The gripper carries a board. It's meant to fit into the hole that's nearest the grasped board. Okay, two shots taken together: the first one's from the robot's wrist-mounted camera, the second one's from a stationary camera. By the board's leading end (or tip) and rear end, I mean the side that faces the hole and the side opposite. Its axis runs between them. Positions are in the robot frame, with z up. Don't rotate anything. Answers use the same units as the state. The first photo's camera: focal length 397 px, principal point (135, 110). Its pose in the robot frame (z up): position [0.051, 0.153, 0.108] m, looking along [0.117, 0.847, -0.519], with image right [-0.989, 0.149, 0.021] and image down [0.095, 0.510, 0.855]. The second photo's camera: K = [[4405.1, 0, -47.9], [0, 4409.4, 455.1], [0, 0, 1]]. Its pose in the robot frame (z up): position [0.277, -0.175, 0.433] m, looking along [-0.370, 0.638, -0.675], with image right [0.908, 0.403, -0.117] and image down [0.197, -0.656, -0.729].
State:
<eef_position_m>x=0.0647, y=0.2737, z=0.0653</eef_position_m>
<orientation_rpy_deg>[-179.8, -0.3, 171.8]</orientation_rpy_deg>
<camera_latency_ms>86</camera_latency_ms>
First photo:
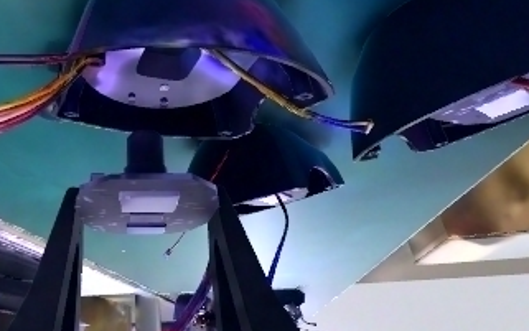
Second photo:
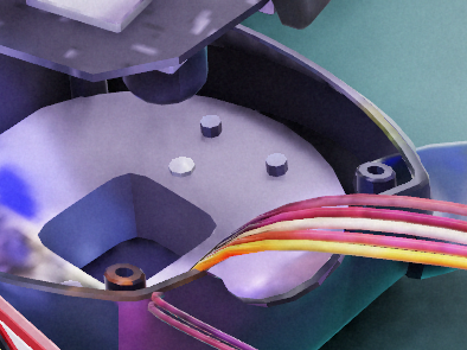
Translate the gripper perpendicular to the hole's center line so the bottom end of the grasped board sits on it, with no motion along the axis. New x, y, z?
x=0.0553, y=0.2748, z=0.0653
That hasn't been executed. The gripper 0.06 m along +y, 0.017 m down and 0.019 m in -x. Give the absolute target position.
x=0.0457, y=0.3337, z=0.0483
